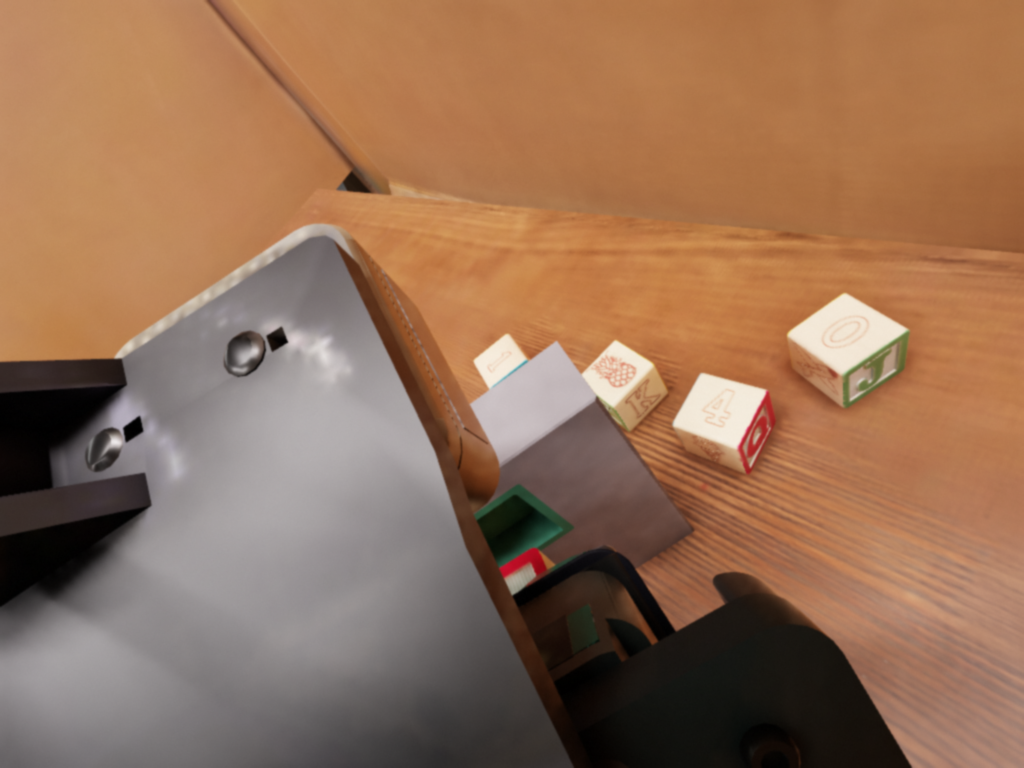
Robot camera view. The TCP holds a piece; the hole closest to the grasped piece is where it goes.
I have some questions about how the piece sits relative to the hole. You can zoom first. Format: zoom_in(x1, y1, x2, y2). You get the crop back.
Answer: zoom_in(390, 450, 660, 720)
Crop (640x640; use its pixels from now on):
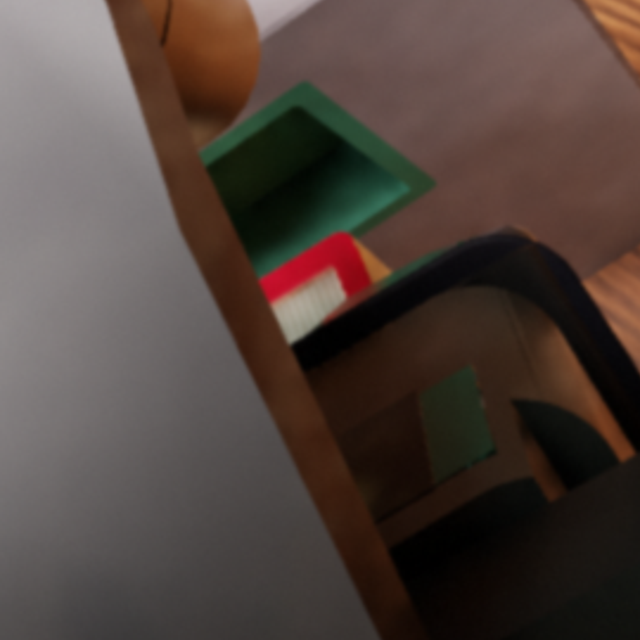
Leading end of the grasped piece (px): (300, 322)
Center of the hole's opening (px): (259, 217)
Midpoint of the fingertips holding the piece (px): (330, 383)
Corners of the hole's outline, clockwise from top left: (85, 249), (296, 103), (412, 189), (227, 312)
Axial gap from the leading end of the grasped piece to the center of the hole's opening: 15.2 mm
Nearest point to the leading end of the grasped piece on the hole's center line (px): (295, 314)
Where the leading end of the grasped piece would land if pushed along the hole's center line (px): (263, 225)

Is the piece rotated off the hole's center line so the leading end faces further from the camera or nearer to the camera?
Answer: Further

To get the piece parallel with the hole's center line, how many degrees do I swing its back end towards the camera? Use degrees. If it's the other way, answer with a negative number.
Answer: -3.1

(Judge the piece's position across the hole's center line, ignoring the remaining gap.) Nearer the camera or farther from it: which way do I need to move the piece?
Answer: Nearer the camera.

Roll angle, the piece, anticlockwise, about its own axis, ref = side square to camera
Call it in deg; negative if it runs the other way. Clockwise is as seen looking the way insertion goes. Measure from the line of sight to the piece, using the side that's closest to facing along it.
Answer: 17.4

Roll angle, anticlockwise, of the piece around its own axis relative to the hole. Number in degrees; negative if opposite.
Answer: -4.4
